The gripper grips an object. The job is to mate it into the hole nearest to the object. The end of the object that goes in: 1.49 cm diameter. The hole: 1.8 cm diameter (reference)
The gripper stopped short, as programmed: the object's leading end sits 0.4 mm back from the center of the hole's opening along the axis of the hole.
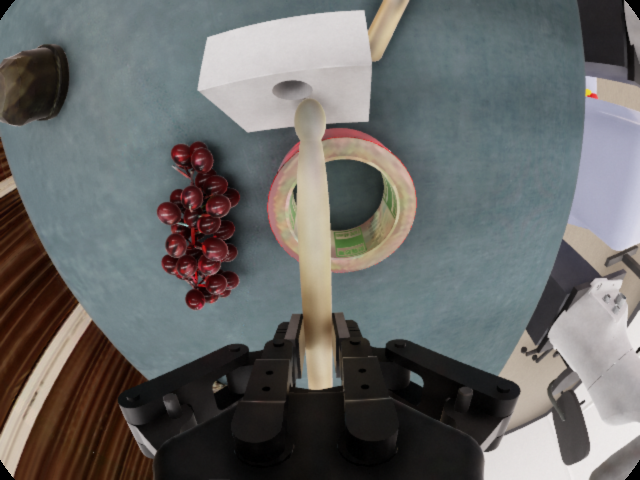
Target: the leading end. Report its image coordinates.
(309, 98)
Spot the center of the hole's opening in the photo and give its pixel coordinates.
(292, 90)
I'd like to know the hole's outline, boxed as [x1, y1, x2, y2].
[272, 80, 312, 99]
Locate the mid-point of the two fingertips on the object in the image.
(318, 333)
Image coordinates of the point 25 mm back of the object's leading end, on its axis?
(310, 149)
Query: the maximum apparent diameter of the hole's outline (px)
41
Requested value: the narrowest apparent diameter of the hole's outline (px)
20
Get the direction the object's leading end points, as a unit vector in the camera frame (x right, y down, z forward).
[-0.03, -0.96, -0.29]
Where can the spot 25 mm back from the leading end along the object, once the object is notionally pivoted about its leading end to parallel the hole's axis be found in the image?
(310, 147)
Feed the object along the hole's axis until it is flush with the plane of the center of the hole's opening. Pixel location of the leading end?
(309, 97)
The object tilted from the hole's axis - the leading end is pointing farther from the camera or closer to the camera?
Closer
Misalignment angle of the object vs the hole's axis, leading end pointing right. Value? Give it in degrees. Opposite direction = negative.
-1
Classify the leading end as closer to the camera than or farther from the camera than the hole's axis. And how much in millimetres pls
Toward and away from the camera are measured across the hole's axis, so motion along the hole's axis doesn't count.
6.9 mm farther
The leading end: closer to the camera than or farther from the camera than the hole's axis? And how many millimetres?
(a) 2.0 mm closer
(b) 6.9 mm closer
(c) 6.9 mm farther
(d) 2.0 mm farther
c
